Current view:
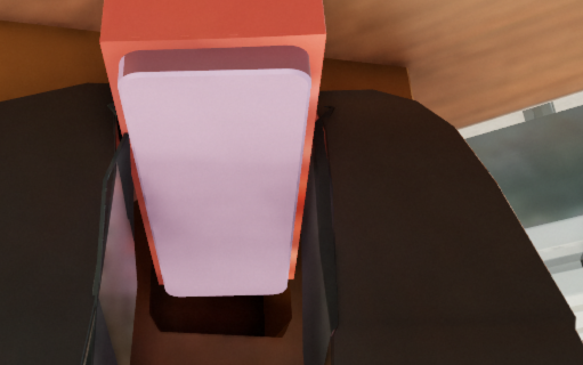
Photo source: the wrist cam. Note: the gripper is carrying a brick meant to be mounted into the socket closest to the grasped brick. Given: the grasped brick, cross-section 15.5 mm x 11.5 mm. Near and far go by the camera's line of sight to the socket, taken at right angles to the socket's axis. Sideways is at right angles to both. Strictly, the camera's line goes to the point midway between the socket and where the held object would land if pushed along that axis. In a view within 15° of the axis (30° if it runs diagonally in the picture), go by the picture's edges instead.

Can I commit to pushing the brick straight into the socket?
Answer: No. Tilt the brick's tail end 11° right and 7° to the far side, pivoting on its leading end. Move the brick 1.2 mm right and 1.9 mm to the near side. Then guide it straight in.
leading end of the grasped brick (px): (226, 250)
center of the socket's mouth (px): (221, 278)
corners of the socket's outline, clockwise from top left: (153, 221), (286, 231), (293, 338), (148, 331)
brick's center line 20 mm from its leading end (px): (222, 173)
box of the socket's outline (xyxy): [148, 221, 293, 338]
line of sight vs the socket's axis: 23°
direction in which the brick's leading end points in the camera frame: [0.01, 0.62, 0.79]
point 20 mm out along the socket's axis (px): (263, 208)
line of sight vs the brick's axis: 21°
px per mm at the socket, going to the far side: 8.1
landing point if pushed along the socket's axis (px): (220, 259)
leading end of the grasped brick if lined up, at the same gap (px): (227, 269)
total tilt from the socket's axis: 13°
